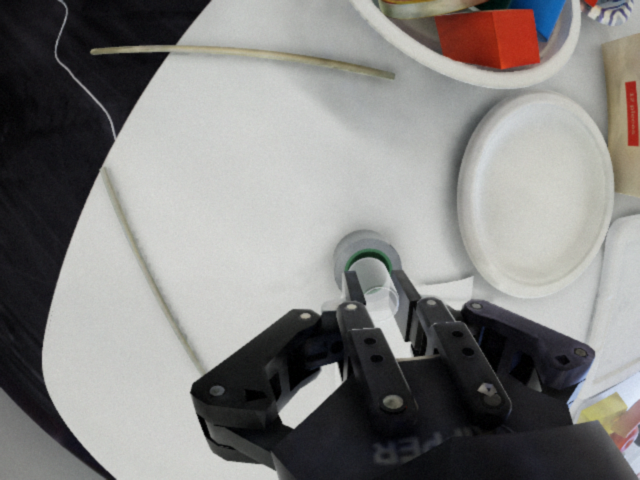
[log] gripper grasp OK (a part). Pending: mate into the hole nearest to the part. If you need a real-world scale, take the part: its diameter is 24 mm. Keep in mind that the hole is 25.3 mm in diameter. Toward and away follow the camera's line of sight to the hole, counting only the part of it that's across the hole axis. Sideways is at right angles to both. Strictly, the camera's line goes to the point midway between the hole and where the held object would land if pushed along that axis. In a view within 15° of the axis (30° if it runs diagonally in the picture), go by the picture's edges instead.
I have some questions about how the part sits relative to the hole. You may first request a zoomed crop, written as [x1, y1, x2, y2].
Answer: [320, 240, 420, 340]
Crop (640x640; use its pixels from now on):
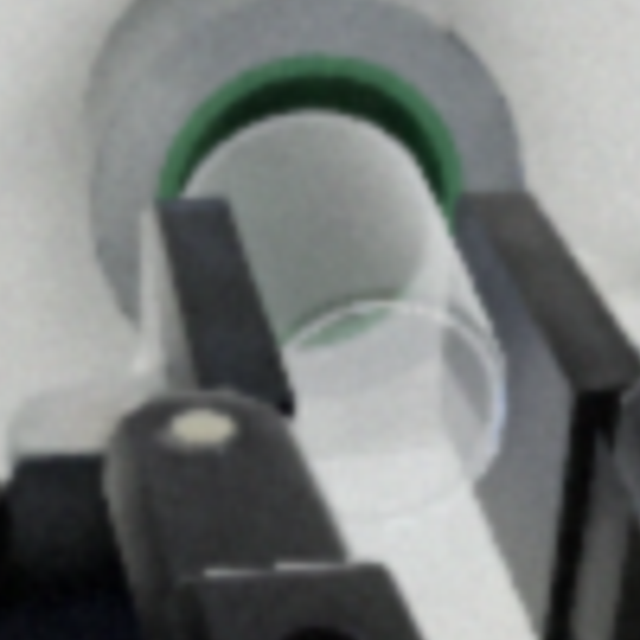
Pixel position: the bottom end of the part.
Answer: (304,237)
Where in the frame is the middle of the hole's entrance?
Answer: (311,204)
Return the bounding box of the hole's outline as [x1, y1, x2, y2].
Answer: [176, 73, 444, 329]
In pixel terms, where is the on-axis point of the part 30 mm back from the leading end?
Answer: (368,391)
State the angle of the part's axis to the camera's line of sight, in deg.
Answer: 25 deg
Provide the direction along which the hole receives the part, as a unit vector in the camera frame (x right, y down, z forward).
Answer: [0.00, -0.25, 0.97]
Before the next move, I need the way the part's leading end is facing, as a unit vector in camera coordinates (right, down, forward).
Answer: [-0.03, -0.29, 0.96]
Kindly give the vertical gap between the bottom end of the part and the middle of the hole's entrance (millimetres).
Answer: 7.3 mm
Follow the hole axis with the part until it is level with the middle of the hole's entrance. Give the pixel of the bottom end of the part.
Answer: (293,210)
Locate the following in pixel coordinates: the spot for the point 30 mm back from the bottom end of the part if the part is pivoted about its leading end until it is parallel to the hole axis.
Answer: (357,376)
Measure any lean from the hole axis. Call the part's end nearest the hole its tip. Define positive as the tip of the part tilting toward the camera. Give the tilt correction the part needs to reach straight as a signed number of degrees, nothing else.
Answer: -3
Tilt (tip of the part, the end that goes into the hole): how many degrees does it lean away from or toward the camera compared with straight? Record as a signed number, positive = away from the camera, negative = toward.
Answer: -3°
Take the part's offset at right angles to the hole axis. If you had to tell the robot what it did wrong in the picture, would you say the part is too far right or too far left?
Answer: I'd say it's too far left.
